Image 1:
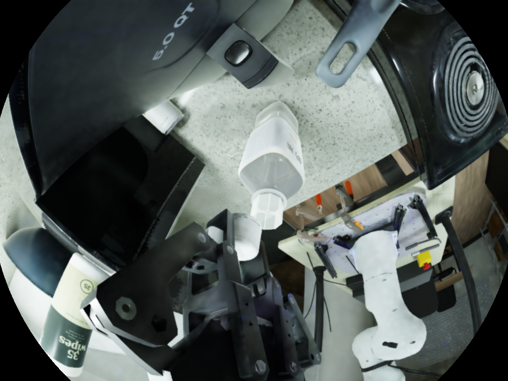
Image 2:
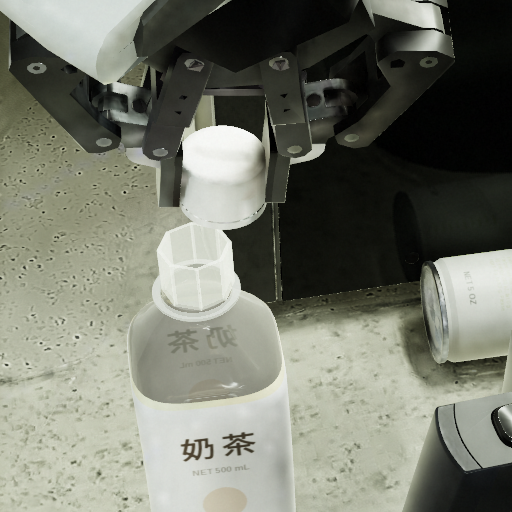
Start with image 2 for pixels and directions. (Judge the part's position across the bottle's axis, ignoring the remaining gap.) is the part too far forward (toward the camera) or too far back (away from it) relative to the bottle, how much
too far back, 13 mm
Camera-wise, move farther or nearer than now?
Nearer
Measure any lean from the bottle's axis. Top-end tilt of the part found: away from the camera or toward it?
The top end is tilted 2.5° toward the camera.
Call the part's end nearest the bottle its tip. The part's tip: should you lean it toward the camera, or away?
toward
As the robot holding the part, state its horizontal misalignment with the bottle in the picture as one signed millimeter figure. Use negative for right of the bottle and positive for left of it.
-11 mm
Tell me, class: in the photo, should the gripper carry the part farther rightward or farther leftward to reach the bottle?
It should carry it farther leftward.
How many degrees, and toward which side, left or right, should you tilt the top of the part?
2.7 degrees, left
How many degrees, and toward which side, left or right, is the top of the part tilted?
2.7 degrees, right
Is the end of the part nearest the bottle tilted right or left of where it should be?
left
